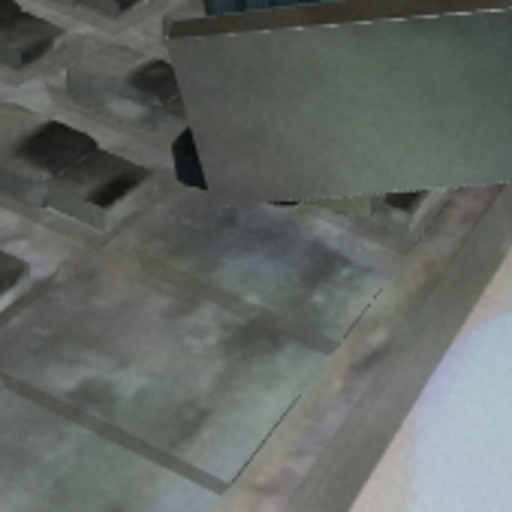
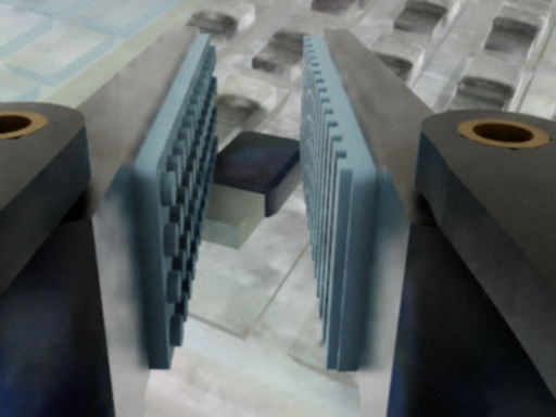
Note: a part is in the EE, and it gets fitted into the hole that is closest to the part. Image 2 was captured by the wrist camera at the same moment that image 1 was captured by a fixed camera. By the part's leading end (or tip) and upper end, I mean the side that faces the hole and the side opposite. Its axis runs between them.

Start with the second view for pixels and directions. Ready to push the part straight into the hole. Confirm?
Not yet. Swing the part's upper end 10 degrees toward the camera, pivoting on its leading end. Twist it 5 degrees clockwise, as seen from its upper end. Move the part 1.7 mm away from the camera. Then push it straight in.
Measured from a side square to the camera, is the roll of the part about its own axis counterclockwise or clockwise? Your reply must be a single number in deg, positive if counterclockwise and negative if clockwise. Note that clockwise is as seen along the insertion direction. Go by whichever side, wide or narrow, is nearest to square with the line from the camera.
-26
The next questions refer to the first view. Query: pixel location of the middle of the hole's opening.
[267, 256]
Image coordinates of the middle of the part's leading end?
[289, 180]
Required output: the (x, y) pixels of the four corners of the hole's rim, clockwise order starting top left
[126, 245], [204, 182], [398, 267], [340, 342]
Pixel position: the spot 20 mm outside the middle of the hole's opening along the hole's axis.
[282, 144]
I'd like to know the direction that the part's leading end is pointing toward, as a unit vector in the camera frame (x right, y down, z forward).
[-0.05, 0.80, 0.60]
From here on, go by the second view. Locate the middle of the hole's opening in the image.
[245, 250]
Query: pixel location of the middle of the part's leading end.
[243, 203]
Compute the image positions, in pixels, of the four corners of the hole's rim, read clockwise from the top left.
[245, 183], [328, 211], [245, 335], [151, 294]
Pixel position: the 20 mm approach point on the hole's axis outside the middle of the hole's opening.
[240, 170]
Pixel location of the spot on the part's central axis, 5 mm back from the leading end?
[243, 178]
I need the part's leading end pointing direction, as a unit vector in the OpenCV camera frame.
[-0.01, 0.84, 0.54]
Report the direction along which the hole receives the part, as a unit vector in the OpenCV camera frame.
[0.01, 0.73, 0.68]
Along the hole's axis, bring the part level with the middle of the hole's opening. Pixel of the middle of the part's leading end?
[246, 257]
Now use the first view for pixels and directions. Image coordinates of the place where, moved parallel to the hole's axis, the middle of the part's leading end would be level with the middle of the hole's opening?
[278, 256]
